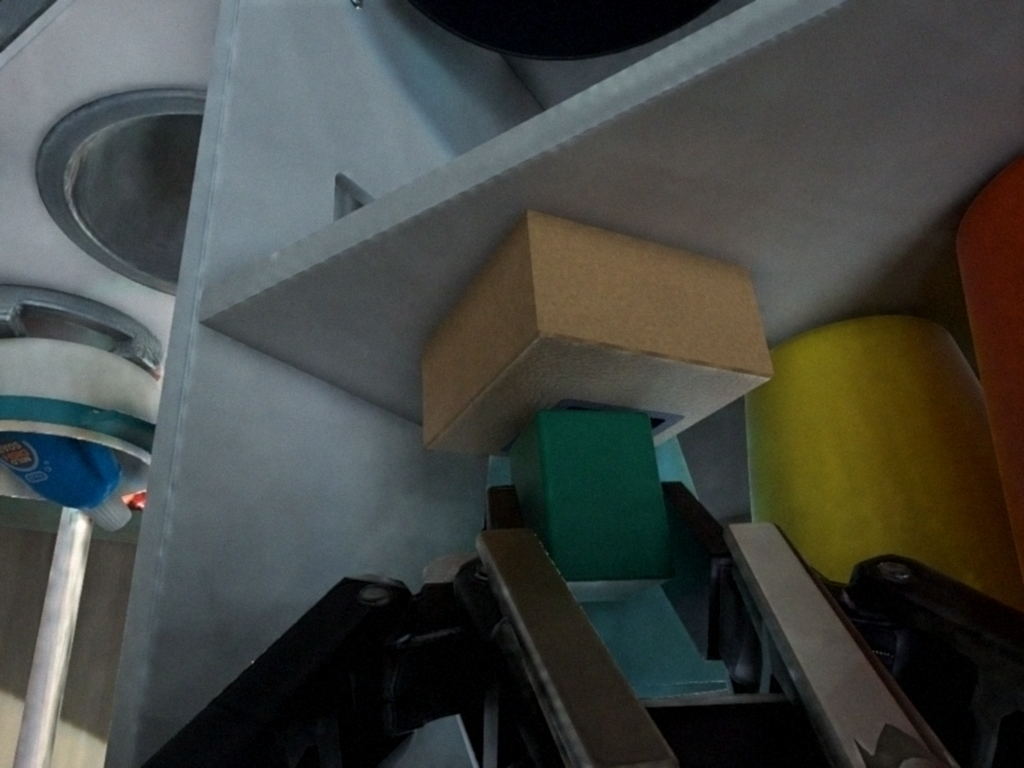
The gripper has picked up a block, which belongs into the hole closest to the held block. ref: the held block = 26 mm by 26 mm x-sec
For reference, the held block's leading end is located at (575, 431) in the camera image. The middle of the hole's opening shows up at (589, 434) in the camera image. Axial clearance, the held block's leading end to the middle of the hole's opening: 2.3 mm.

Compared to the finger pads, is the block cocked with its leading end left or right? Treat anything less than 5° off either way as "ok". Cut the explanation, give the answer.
ok
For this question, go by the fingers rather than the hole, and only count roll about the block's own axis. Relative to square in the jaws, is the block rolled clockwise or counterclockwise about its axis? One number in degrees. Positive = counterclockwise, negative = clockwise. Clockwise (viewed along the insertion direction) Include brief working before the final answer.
Across its leading end, its midline runs from (520, 429) to (628, 432)
Square in the fingers, that would run from (519, 433) to (631, 429)
So it's rolled about 10° clockwise
So: -10
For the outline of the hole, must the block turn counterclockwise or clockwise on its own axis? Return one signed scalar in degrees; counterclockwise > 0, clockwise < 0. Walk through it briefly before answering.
Across its leading end, its midline runs from (520, 429) to (628, 432)
Matched to the hole, that would run from (525, 425) to (623, 436)
So it's rolled about 12° counterclockwise
So: -12
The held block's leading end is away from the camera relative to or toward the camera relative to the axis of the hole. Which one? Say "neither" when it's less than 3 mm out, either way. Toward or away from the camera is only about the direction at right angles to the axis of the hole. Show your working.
Leading end at (575, 431), hole at (589, 434)
Gap along the axis ≈ 2.3 mm
Pushed straight in, it lands at (574, 421)
Its miss has a component of 14.0 px toward the camera
Scale that way ≈ 1.58 px/mm
Offset = 14.0 / 1.58 = 8.9 mm
So: Toward
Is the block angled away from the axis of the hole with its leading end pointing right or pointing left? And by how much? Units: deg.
0°
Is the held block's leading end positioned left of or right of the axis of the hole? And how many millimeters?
3.2 mm left
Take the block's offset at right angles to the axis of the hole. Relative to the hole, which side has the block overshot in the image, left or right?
Left
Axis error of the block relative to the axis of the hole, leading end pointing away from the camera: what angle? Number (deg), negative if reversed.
-1
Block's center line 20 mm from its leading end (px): (585, 516)
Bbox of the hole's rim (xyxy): [515, 405, 668, 458]
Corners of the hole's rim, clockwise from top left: (515, 448), (569, 405), (668, 419), (606, 458)
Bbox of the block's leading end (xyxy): [507, 406, 651, 452]
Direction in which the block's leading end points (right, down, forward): [-0.07, -0.90, 0.42]
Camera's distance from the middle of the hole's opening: 18.0 cm
